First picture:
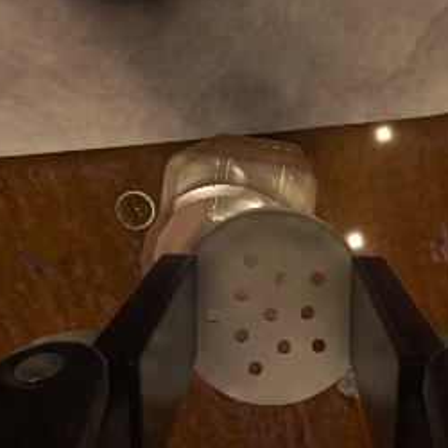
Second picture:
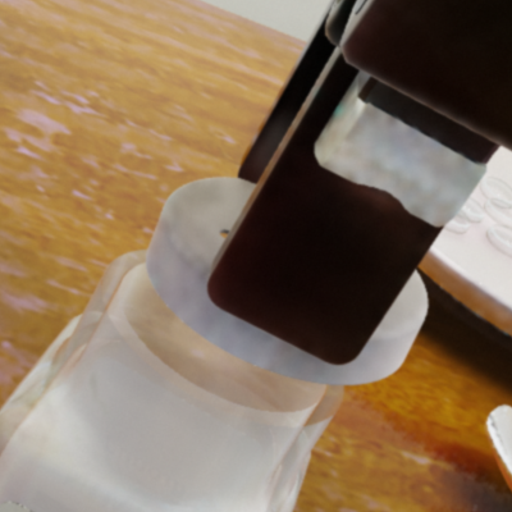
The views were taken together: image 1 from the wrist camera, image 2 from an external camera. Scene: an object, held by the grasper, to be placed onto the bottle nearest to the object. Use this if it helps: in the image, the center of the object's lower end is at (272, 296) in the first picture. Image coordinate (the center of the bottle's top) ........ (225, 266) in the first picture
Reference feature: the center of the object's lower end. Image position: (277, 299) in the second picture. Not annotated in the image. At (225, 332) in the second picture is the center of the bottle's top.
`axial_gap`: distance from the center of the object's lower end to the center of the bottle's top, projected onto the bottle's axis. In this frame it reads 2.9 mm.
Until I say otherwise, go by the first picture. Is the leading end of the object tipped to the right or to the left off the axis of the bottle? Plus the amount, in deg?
Right, 1°
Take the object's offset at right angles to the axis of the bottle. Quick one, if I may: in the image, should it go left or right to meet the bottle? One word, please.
left
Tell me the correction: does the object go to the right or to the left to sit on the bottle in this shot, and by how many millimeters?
To the left, 11.6 millimeters
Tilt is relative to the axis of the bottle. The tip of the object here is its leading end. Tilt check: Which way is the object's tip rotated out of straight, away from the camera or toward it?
The tip is rotated 7° away from the camera.
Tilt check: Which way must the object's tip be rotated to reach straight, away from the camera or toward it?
The tip must be rotated 7° toward the camera.
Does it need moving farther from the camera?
No.
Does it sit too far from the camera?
Yes.
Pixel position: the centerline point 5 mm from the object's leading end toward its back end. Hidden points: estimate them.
(272, 303)
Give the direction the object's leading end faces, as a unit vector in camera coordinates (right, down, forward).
[-0.02, -0.05, 1.00]
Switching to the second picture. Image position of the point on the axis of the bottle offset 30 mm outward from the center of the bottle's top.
(328, 156)
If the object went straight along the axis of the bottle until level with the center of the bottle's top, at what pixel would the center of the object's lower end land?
(268, 314)
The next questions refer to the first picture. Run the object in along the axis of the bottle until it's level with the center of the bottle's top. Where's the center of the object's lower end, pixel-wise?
(272, 290)
